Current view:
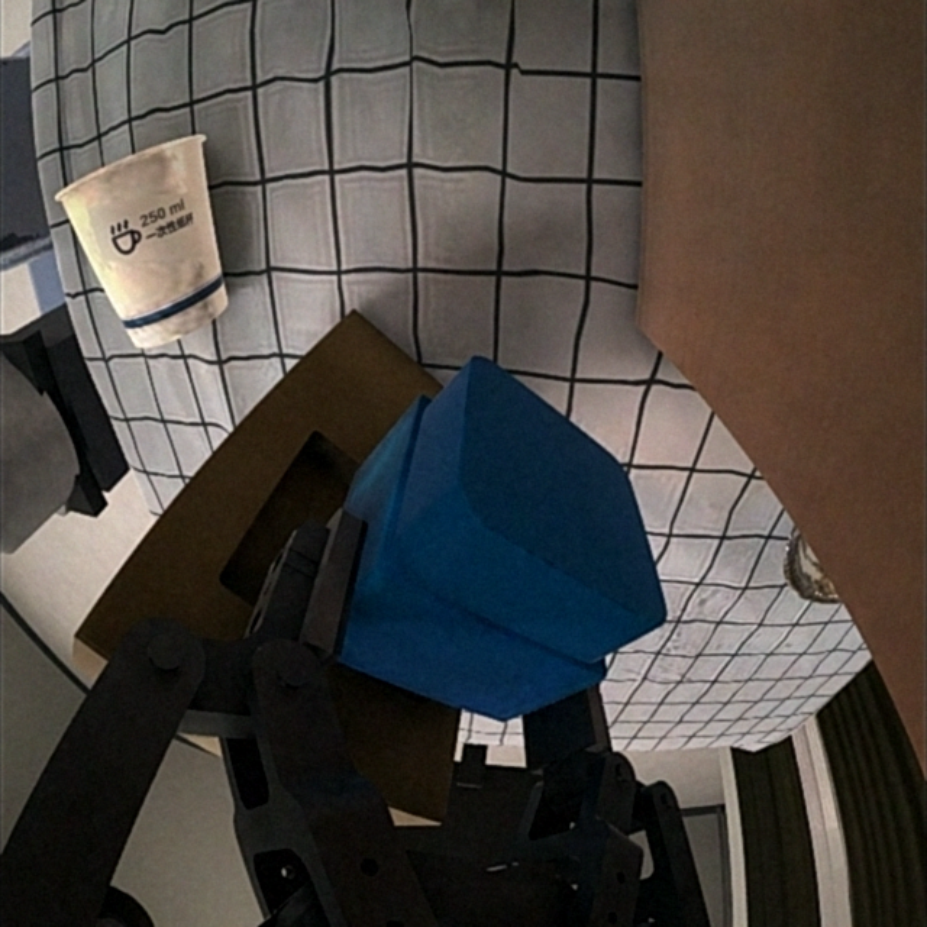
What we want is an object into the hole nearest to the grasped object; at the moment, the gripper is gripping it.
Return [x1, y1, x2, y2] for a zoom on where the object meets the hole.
[110, 300, 660, 850]
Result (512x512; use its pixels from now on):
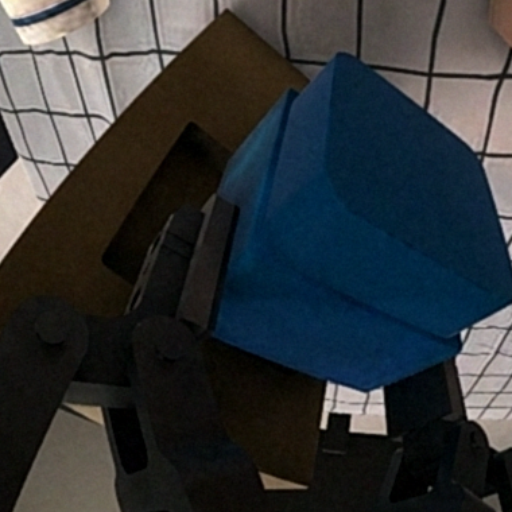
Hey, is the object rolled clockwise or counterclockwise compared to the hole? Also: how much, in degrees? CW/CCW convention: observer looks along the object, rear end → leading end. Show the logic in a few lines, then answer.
Across its leading end, its midline runs from (204,226) to (369,309)
Matched to the hole, that would run from (207,220) to (369,315)
So it's rolled about 4° counterclockwise
Final answer: Counterclockwise, 4°
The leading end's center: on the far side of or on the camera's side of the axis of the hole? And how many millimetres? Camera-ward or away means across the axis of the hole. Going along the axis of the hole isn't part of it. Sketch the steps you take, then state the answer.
Leading end at (293,273), hole at (236,241)
Gap along the axis ≈ 10.3 mm
Pushed straight in, it lands at (273,284)
Its miss has a component of 7.0 px away from the camera
Scale that way ≈ 2.2 px/mm
Offset = 7.0 / 2.2 = 3.2 mm
Final answer: Far side, 3.2 mm
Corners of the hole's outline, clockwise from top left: (190,119), (326,225), (296,379), (98,261)
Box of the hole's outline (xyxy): [98, 119, 326, 379]
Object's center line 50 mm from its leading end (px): (408,183)
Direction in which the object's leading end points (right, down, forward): [-0.61, 0.60, 0.51]
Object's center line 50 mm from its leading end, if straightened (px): (420,195)
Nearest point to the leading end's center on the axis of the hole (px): (254,227)
